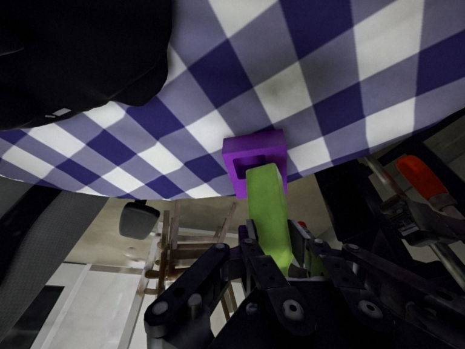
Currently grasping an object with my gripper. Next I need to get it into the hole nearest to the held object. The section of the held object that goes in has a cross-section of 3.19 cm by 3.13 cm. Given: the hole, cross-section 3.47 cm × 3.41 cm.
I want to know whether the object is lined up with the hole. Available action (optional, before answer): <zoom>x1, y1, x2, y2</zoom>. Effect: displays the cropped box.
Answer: <zoom>200, 130, 350, 280</zoom>
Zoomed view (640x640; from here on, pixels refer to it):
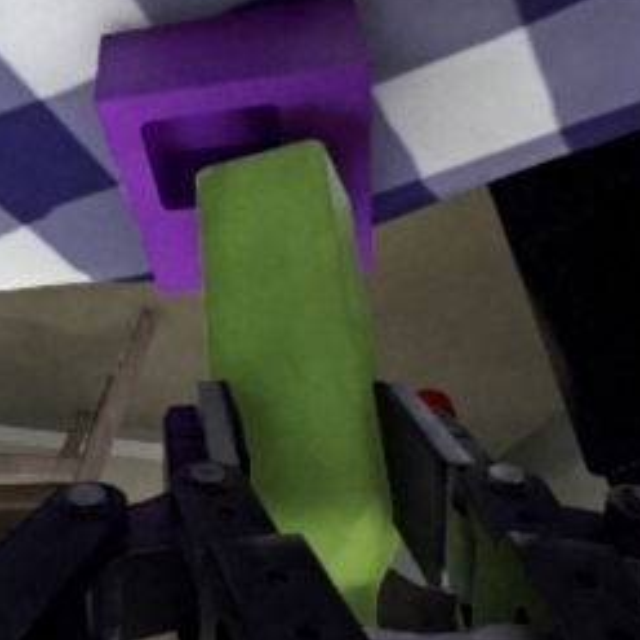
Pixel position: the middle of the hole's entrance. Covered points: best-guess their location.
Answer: [216, 161]
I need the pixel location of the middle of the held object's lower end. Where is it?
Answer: [273, 180]
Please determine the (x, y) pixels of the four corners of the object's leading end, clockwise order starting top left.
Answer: [193, 166], [317, 133], [347, 193], [235, 220]
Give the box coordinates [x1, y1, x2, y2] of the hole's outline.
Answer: [136, 102, 289, 211]
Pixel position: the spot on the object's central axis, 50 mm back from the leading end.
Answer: [297, 374]
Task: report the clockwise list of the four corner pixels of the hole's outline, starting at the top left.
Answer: [136, 122], [278, 102], [289, 196], [163, 211]
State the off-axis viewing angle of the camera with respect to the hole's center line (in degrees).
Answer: 45°
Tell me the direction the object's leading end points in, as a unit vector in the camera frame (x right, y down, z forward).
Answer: [-0.02, -0.85, 0.52]
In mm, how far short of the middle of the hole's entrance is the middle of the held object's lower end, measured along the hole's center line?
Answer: 7 mm
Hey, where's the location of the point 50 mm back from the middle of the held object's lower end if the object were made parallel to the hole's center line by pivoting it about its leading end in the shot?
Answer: [293, 355]
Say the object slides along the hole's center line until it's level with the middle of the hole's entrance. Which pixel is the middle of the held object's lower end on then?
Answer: [270, 161]
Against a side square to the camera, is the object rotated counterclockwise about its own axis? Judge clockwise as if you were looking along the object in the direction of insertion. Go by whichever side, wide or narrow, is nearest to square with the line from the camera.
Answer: Yes
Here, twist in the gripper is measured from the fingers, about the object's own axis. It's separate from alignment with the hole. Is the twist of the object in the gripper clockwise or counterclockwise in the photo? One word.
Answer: counterclockwise
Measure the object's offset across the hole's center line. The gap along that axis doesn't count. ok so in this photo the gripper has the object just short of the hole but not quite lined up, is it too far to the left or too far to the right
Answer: too far to the right
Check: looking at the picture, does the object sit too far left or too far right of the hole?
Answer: Too far right
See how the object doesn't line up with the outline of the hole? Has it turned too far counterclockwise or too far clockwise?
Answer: counterclockwise
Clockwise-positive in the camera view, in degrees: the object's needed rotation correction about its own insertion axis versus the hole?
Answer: 13°
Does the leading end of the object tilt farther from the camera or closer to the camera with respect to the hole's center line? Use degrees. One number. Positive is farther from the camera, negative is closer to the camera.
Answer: -11
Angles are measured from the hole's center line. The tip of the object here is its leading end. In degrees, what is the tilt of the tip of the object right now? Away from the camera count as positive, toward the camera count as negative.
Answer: -11°
